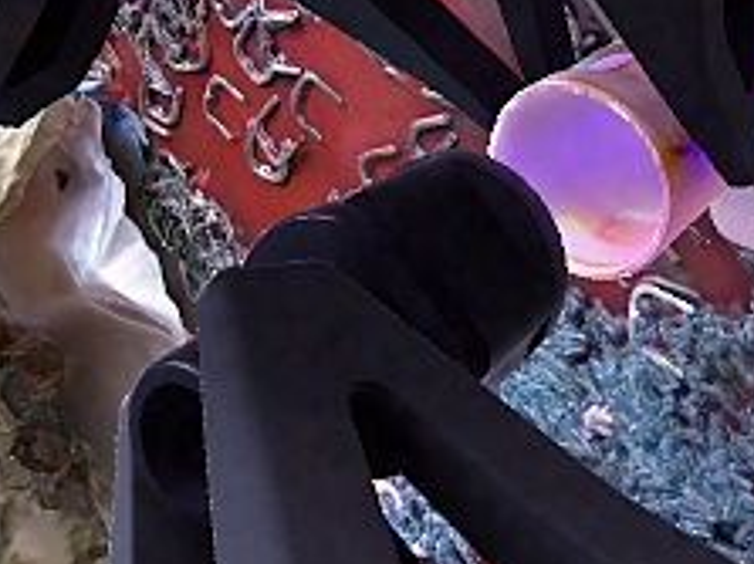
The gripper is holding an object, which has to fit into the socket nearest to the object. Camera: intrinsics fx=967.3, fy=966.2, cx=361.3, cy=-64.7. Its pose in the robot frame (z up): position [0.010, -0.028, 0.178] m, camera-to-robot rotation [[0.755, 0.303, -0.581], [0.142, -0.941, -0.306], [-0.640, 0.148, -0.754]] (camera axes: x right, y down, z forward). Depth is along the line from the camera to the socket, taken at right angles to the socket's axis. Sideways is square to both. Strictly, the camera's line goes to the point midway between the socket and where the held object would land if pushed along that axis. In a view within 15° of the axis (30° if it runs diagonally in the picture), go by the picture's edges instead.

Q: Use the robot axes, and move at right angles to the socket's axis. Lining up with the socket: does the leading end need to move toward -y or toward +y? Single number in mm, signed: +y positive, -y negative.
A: -1
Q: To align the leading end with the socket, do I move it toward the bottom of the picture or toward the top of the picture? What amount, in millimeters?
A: 0 mm
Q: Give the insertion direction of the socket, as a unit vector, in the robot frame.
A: [0.00, 0.00, -1.00]
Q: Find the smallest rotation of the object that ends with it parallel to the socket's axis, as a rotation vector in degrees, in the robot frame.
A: [8, -5, 0]
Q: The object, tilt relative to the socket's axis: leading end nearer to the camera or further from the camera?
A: further
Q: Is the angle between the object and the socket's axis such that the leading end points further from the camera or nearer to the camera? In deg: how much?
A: further, 9.7°
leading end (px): (469, 253)
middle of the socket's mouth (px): (573, 181)
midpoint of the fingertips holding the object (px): (221, 326)
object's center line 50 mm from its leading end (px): (206, 431)
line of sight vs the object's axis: 33.1°
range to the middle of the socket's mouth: 15.5 cm
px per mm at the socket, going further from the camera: 5.3
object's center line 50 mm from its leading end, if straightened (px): (162, 472)
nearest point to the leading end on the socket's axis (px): (468, 256)
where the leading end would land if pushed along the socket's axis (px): (575, 178)
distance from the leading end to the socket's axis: 1 mm
